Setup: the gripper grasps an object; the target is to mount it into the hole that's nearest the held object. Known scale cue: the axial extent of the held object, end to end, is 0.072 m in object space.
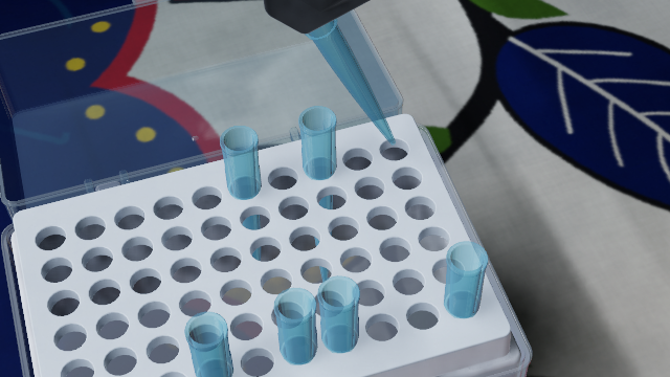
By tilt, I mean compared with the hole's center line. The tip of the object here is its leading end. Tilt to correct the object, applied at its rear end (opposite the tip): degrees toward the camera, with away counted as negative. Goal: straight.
-6°
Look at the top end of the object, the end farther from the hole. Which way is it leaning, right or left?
Left
